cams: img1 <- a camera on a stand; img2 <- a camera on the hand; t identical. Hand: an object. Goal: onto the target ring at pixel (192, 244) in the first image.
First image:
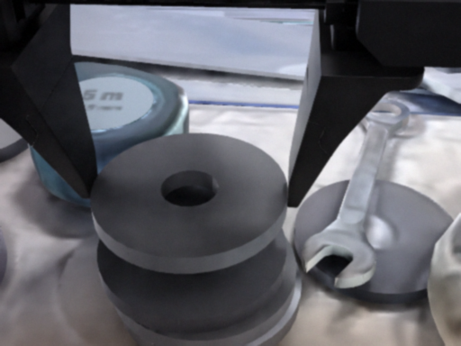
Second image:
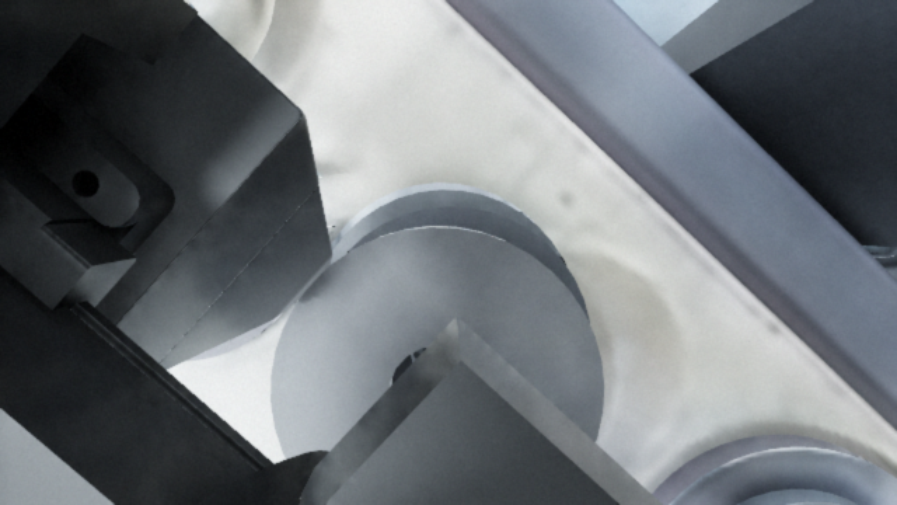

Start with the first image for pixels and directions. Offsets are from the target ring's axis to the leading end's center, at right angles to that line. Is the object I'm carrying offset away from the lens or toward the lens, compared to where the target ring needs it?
It's offset away from the lens.
